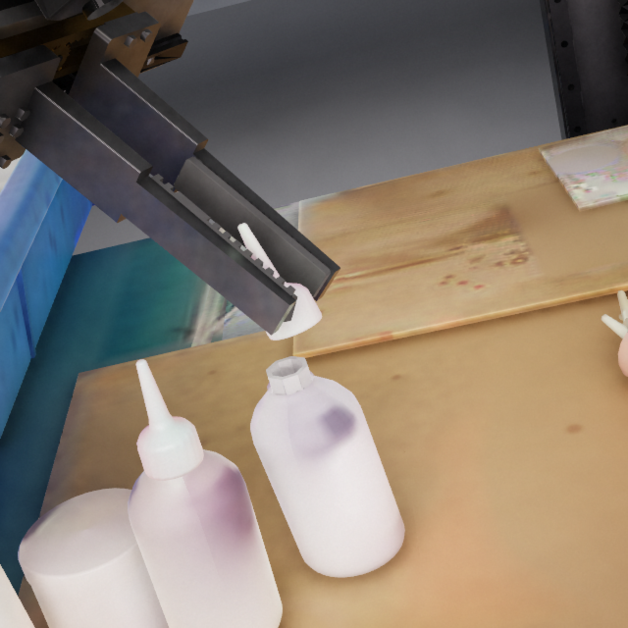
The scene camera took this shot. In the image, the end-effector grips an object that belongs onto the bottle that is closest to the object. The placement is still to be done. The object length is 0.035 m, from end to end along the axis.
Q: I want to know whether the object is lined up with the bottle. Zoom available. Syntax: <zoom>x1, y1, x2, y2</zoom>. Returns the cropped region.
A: <zoom>210, 170, 420, 380</zoom>
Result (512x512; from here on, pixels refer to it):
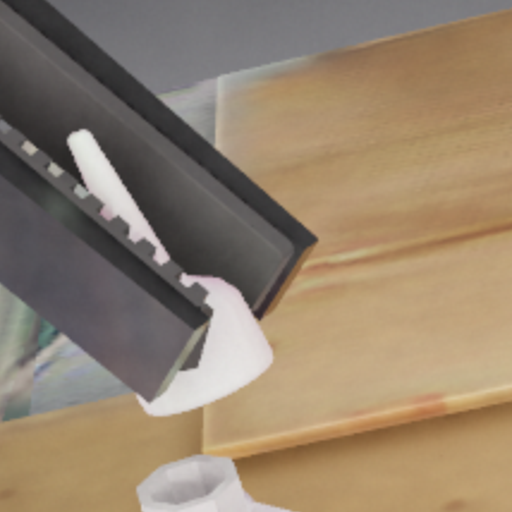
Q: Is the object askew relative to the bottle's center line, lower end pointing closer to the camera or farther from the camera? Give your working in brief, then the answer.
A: If it were straight, the object would be seen about 64° from end-on
It's seen about 72° from end-on
Its rear end leans 72 - 64 = 8° farther from the camera, so its lower end points closer to the camera
Answer: Closer
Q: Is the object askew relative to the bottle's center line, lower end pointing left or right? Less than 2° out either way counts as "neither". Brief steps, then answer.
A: Lower end at x=212, y=387
30 mm back along its center line: x=98, y=168
If it were straight, that would be at x=148, y=160
The difference has a component of 50.6 px left
At about 8.71 px/mm, that's 50.6 / 8.71 = 5.8 mm
Its rear end leans asin(5.8 / 30) = 11° that way, so its lower end points right
Answer: Right
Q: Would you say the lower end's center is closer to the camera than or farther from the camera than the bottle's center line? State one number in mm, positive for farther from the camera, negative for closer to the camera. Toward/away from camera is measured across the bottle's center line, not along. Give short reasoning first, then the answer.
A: Lower end at x=212, y=387, bottle at x=187, y=481
Gap along the axis ≈ 8.7 mm
Pushed straight on, it lands at x=230, y=450
Its miss has a component of 18.7 px farther from the camera
Scale that way ≈ 3.89 px/mm
Offset = 18.7 / 3.89 = 4.8 mm
Answer: +4.8
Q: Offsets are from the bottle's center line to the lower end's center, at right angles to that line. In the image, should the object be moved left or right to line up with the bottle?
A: Left
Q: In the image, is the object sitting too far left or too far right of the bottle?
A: Right
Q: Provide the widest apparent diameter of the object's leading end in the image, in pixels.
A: 139 px
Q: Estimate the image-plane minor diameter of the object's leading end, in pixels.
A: 43 px
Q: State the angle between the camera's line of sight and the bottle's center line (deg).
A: 62°
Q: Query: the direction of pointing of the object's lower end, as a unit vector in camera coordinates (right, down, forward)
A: [0.43, 0.85, 0.31]
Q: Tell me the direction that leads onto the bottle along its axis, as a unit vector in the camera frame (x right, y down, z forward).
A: [0.24, 0.87, 0.43]
